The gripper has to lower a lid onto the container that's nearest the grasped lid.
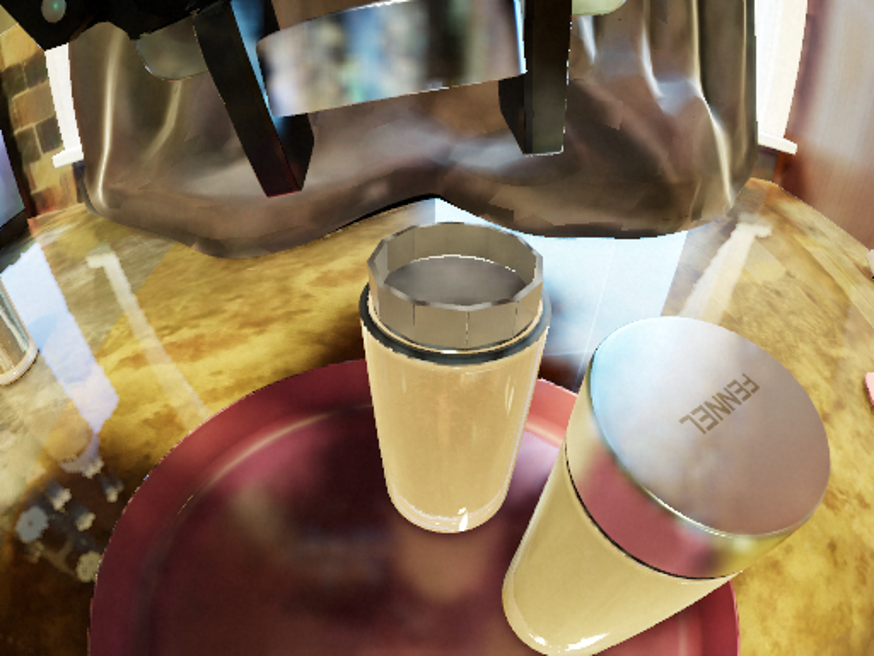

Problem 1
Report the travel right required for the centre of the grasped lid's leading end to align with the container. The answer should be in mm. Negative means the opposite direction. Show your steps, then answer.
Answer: Leading end at (397, 84), container at (457, 257)
Gap along the axis ≈ 36.1 mm
Pushed straight on, it lands at (404, 264)
Its miss has a component of 53.3 px left
Scale that way ≈ 4.82 px/mm
Offset = 53.3 / 4.82 = 11.1 mm
Answer: 11.1
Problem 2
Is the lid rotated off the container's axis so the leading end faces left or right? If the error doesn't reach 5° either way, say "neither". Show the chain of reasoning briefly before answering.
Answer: Leading end at (397, 84)
10 mm back along its center line: (388, 29)
If it were straight, that would be at (396, 28)
The difference has a component of 8.7 px left
At about 6.08 px/mm, that's 8.7 / 6.08 = 1.4 mm
Its upper end leans asin(1.4 / 10) = 8° that way, so its leading end points right
Answer: right
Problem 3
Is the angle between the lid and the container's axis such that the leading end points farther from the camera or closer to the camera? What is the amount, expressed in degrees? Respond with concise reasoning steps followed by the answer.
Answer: If it were straight, the lid would be seen about 84° from end-on
It's seen about 86° from end-on
Its upper end leans 86 - 84 = 2° farther from the camera, so its leading end points closer to the camera
Answer: closer, 2°
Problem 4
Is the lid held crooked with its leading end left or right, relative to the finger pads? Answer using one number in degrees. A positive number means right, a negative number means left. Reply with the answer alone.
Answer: 0
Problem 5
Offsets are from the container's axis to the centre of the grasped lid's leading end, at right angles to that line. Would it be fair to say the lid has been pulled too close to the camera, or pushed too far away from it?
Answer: pulled
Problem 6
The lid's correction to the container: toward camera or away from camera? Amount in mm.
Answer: Away from camera, 2.7 mm.
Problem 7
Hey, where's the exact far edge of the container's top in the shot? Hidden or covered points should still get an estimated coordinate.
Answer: (453, 220)
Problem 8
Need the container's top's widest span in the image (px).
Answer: 178 px
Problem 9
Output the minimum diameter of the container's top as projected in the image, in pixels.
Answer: 88 px
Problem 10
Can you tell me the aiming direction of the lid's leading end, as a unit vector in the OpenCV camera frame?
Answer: [0.14, 0.78, 0.61]
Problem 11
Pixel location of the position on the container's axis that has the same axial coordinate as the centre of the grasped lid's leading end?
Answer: (462, 82)
